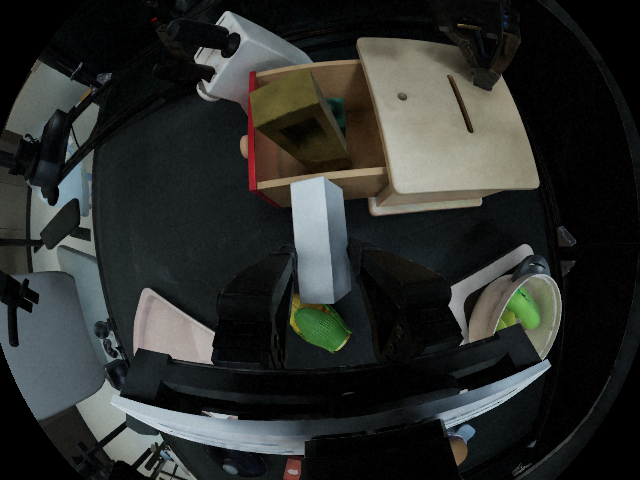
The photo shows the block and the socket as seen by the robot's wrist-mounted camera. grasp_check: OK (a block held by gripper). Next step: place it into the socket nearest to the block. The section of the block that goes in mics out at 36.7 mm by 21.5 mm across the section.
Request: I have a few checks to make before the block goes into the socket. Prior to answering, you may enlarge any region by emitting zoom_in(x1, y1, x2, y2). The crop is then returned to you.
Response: zoom_in(160, 60, 470, 370)
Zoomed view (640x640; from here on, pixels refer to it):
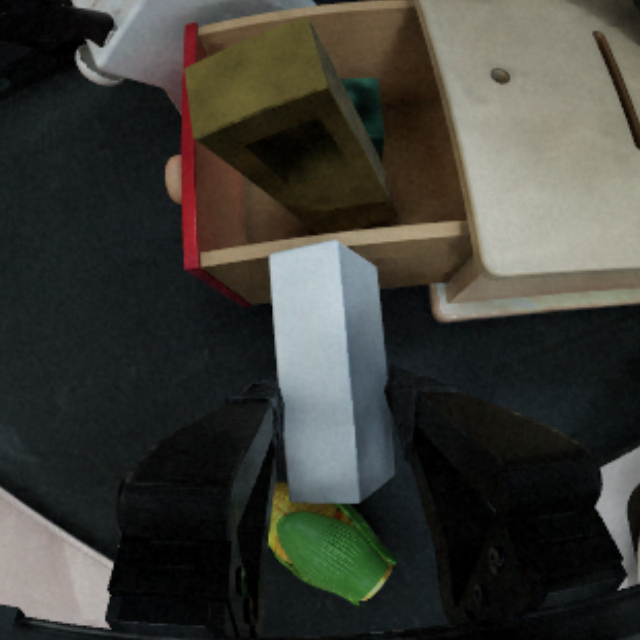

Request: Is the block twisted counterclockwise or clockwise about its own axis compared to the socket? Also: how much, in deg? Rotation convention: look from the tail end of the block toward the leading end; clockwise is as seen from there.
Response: 6° counterclockwise

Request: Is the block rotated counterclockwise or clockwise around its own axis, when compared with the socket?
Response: counterclockwise

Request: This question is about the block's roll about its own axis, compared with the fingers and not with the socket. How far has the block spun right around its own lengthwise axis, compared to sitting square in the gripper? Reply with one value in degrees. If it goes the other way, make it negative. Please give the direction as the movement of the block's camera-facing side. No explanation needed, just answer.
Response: -26

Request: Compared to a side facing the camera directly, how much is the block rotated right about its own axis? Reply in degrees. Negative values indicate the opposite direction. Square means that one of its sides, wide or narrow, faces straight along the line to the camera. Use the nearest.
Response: -22

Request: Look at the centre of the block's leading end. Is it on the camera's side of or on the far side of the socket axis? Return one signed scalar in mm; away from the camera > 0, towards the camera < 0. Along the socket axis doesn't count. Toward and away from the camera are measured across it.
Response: -0.6

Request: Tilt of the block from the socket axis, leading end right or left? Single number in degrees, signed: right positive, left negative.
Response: 8

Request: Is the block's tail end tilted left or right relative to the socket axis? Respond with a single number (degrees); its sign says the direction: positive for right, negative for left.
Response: -8
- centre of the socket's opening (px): (302, 156)
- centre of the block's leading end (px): (326, 259)
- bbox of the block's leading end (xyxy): [267, 238, 377, 275]
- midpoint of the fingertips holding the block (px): (335, 377)
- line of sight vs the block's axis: 75°
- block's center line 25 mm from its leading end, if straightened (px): (344, 337)
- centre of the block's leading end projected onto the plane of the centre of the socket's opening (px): (302, 155)
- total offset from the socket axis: 0.6 mm
